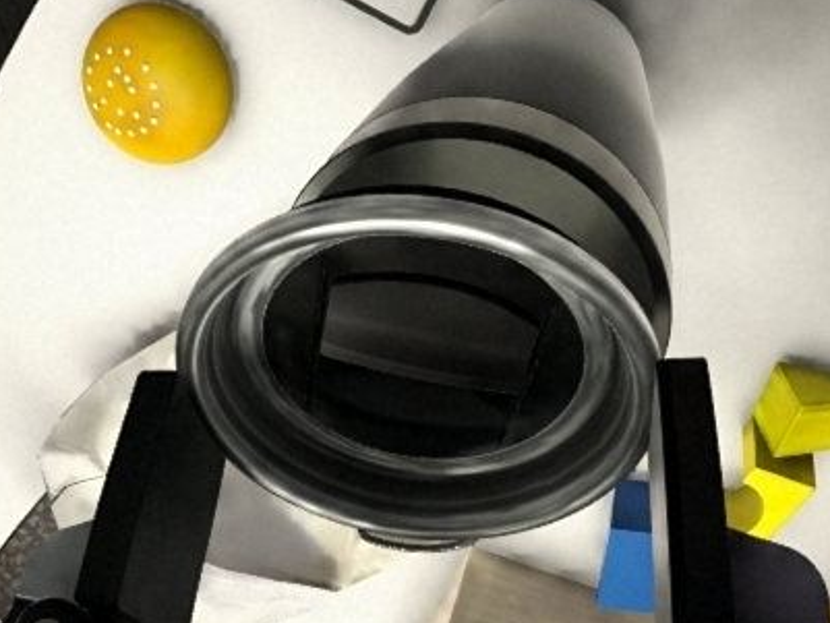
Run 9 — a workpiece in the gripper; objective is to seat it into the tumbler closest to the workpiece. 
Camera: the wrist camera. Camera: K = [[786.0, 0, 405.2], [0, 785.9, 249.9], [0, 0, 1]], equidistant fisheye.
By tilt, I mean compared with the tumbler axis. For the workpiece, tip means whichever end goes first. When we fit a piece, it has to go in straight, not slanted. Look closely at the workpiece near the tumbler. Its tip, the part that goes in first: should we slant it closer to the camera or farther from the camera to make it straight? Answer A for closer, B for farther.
B
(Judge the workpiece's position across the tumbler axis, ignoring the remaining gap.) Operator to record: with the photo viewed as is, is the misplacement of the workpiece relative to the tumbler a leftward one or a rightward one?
Leftward
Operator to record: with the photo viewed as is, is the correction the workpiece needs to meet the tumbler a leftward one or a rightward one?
Rightward
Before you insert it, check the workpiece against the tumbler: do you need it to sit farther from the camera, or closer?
Farther
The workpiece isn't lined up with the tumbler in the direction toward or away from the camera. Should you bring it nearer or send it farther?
Farther
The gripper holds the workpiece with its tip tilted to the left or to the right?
The tip is tilted to the left.
